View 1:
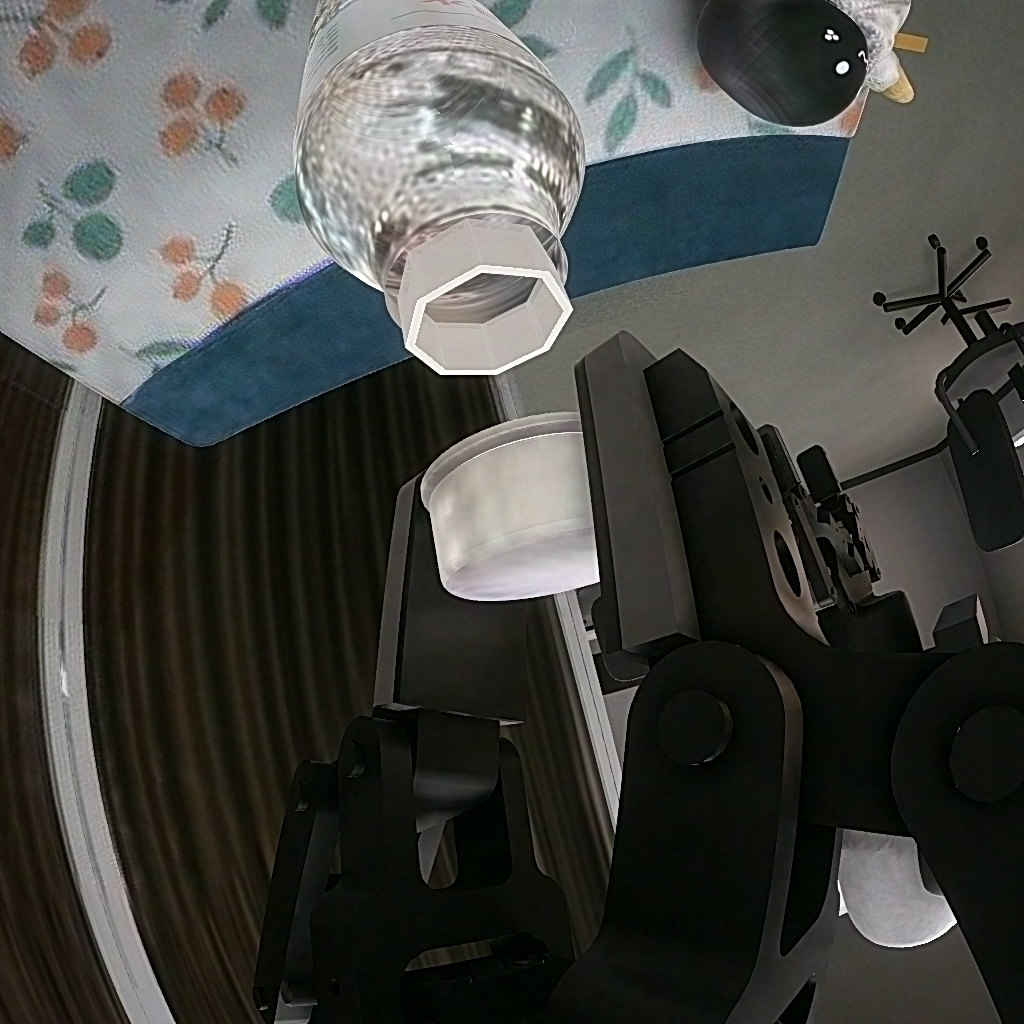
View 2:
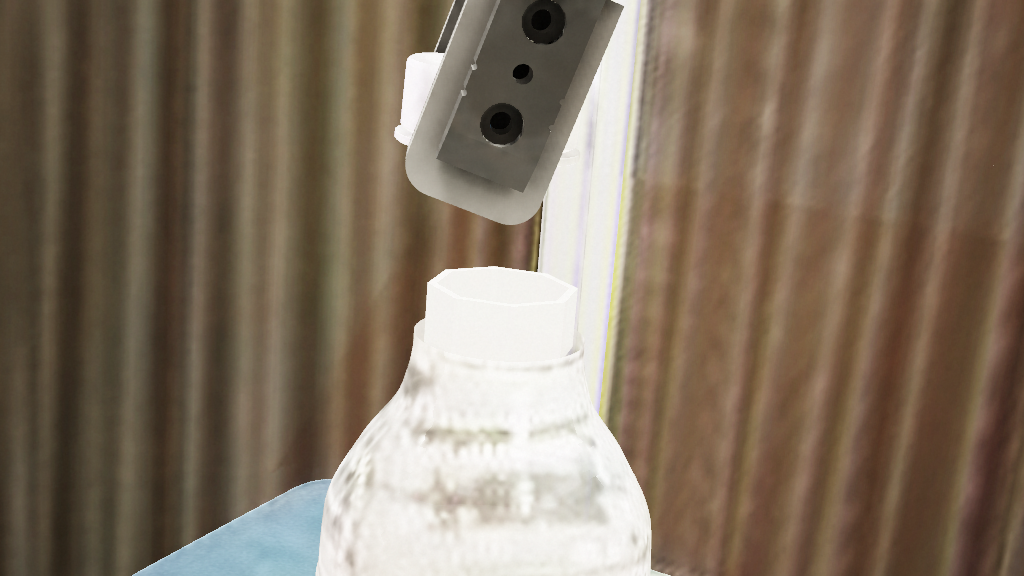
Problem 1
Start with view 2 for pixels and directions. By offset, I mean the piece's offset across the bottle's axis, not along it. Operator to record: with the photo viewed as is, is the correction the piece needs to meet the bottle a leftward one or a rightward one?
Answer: Rightward

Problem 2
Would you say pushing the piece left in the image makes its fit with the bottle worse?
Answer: Yes

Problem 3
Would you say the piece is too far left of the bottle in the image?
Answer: Yes

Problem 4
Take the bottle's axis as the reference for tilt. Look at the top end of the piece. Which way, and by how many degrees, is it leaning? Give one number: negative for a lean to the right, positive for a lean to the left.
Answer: -3.2°

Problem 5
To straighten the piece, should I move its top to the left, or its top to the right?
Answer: Top to the left

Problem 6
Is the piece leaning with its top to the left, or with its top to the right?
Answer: Top to the right

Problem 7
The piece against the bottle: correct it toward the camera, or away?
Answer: toward the camera
